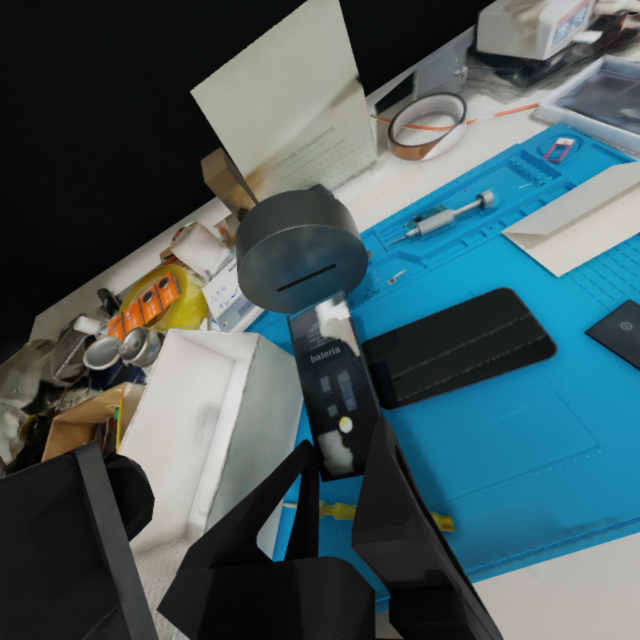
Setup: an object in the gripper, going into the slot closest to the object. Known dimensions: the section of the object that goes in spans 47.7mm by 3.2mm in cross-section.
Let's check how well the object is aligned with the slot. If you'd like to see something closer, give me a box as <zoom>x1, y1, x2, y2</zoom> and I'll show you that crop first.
<zoom>230, 210, 600, 580</zoom>
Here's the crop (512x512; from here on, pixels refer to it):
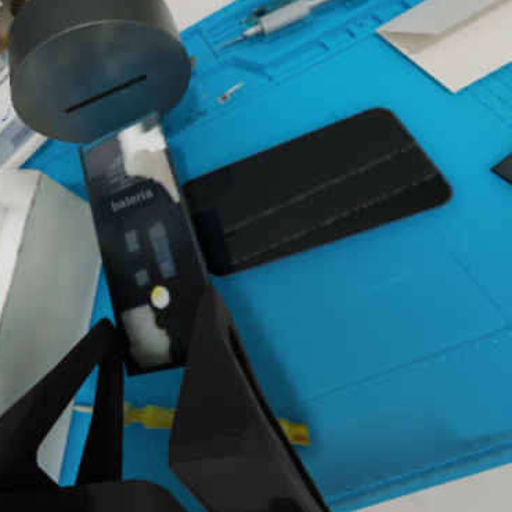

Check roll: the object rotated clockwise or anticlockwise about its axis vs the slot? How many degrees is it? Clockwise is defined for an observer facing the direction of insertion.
9° anticlockwise

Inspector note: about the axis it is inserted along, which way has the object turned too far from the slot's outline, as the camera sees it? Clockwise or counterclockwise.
counterclockwise

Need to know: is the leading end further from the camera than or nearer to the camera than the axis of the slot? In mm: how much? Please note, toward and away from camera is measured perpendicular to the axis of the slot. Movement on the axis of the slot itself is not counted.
4.7 mm further

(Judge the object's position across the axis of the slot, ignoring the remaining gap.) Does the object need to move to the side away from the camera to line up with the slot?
No

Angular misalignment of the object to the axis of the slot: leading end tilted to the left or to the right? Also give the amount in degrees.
1° left

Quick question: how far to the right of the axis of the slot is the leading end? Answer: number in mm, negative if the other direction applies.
1.6

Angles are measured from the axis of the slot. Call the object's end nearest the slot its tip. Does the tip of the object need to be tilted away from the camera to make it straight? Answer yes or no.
yes
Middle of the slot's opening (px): [104, 94]
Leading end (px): [115, 129]
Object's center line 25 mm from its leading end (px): [127, 174]
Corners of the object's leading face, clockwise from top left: [78, 146], [153, 109], [156, 111], [81, 147]
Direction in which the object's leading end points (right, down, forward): [-0.24, -0.90, 0.37]
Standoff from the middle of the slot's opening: 20.1 mm
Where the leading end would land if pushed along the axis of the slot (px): [108, 99]
